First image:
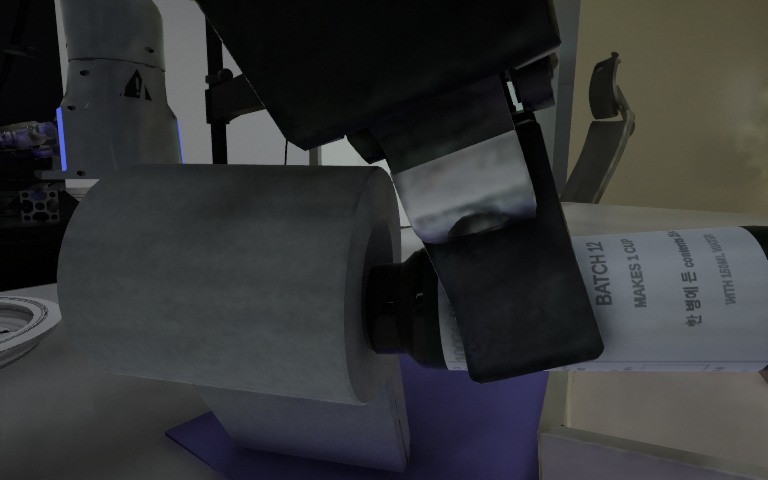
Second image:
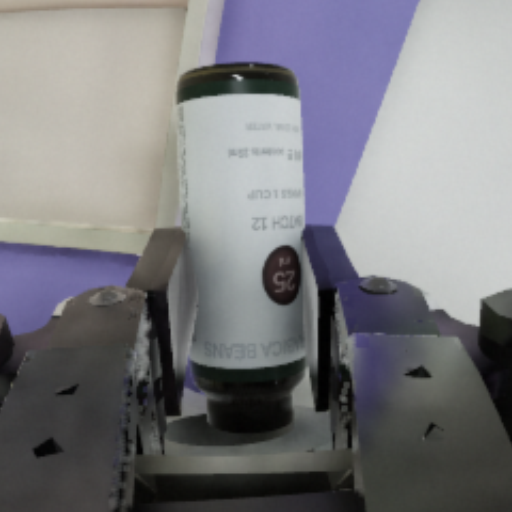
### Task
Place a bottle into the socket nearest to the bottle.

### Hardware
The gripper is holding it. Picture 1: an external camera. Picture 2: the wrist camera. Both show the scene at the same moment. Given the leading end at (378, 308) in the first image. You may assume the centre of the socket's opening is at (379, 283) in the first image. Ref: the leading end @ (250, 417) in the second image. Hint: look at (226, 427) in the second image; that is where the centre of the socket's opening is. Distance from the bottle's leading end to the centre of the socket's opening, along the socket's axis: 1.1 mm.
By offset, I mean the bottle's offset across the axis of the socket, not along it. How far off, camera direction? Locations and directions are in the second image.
3.1 mm too far from the camera.
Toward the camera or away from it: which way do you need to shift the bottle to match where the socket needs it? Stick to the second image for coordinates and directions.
Toward
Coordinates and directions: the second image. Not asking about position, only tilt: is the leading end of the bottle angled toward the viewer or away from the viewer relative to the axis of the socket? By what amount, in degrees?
away, 7°
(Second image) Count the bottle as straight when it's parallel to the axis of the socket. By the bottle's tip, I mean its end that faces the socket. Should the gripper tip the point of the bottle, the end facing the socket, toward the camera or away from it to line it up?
Toward the camera
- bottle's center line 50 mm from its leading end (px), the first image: (650, 300)
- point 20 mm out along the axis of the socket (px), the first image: (474, 290)
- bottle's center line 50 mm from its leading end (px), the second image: (241, 173)
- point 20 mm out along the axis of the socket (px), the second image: (221, 330)
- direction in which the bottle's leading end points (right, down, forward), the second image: [0.04, 0.97, 0.25]
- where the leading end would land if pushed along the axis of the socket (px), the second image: (250, 422)
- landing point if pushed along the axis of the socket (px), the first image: (373, 308)
